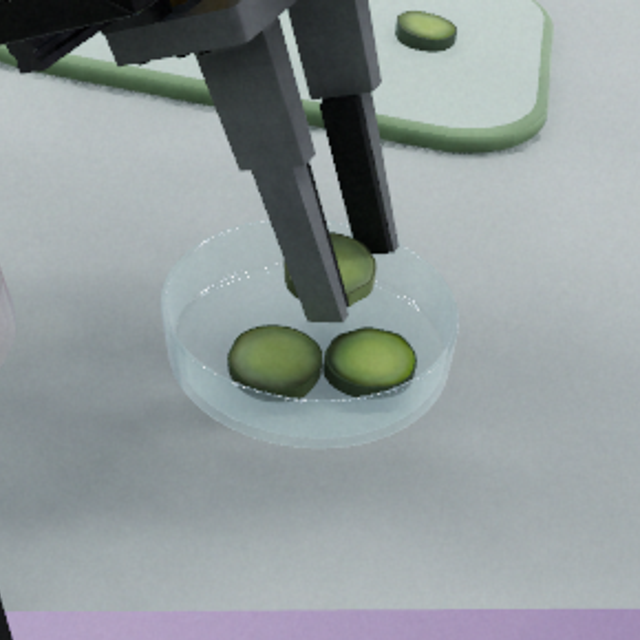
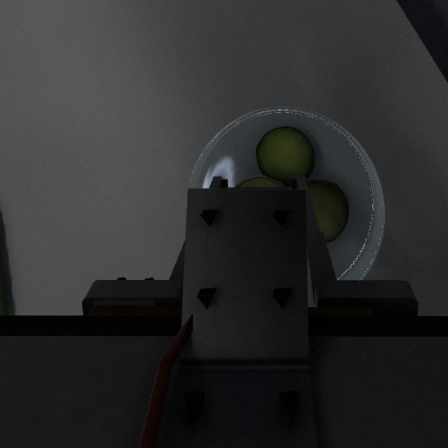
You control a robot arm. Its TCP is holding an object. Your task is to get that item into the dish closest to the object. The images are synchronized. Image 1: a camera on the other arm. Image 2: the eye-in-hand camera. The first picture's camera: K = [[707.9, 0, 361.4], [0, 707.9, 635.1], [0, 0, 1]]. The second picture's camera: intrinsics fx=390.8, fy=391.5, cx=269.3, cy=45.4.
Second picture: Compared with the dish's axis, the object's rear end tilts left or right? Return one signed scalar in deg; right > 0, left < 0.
+4
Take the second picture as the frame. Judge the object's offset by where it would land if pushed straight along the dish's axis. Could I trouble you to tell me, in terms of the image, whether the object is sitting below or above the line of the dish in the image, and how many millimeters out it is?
Above, 1.1 mm
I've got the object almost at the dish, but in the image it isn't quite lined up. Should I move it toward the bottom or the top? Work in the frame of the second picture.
bottom
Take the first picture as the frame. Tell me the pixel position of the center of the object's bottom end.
(331, 277)
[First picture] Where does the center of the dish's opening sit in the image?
(312, 300)
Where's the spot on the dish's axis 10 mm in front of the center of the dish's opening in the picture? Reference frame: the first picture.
(313, 271)
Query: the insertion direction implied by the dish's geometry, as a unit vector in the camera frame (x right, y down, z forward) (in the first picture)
[-0.09, 0.51, 0.85]
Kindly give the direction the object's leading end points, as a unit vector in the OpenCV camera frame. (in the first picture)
[-0.07, 0.46, 0.88]
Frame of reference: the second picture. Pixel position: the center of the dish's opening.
(283, 208)
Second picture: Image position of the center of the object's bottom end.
(259, 206)
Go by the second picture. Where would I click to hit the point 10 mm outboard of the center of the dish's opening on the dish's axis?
(282, 213)
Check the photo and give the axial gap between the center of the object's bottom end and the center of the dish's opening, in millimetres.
2.3 mm
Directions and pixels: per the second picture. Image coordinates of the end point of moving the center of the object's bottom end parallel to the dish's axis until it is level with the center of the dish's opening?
(259, 205)
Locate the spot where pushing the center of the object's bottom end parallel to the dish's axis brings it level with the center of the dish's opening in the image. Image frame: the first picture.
(331, 283)
